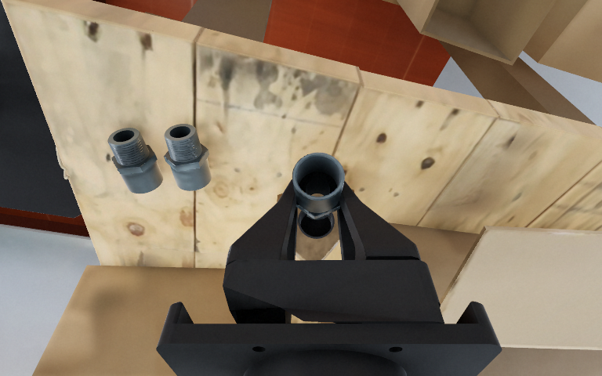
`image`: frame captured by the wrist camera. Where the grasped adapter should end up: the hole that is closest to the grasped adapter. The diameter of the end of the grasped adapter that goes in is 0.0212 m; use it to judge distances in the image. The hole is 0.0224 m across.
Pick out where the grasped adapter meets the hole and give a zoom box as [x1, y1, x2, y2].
[270, 160, 370, 260]
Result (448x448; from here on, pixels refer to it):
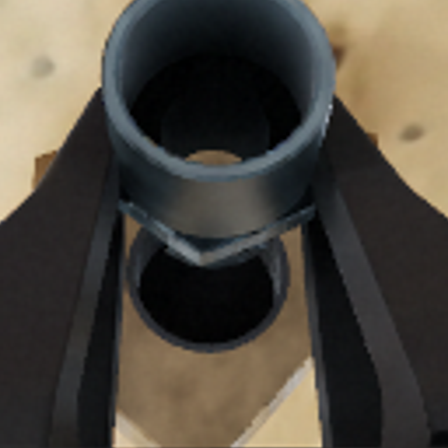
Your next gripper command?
Move the grasped adapter 3 mm to the near side. Then guide it straight in.
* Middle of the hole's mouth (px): x=207, y=272
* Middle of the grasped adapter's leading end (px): x=212, y=196
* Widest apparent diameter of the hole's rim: 147 px
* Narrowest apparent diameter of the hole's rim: 141 px
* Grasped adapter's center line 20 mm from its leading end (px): x=214, y=143
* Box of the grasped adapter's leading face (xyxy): [136, 125, 288, 269]
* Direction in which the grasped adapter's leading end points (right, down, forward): [0.03, 0.37, 0.93]
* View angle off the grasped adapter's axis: 19 degrees
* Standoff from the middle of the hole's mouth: 29 mm
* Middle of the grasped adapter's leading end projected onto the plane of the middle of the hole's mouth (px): x=208, y=254
